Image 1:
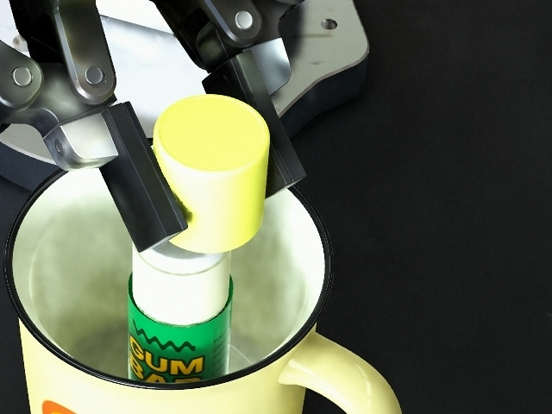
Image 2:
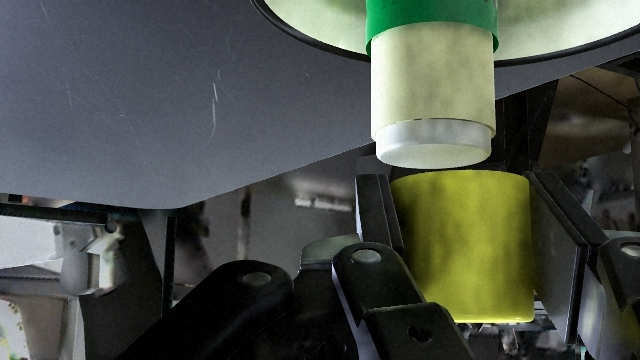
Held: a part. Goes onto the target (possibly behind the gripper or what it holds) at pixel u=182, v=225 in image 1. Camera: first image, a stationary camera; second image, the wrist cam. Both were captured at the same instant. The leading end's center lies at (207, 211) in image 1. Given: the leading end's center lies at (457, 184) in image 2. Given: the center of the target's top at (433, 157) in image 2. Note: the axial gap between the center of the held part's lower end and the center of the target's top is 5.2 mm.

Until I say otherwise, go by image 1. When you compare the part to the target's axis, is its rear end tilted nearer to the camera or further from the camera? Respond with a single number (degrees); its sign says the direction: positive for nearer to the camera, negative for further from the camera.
0
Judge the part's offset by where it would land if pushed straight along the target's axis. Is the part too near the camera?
No
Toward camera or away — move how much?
0.8 mm toward the camera.
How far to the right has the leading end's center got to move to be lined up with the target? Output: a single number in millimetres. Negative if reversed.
-6.5
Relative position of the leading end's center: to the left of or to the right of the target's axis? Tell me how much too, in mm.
Right, 6.5 mm
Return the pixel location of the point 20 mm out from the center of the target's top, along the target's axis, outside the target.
(183, 174)
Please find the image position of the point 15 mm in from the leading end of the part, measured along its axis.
(209, 172)
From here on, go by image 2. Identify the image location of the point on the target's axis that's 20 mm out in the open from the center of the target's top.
(434, 249)
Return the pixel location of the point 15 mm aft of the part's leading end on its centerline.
(459, 252)
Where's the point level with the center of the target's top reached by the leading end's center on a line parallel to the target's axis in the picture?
(457, 161)
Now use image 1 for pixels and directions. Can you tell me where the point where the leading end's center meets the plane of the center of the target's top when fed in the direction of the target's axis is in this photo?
(206, 224)
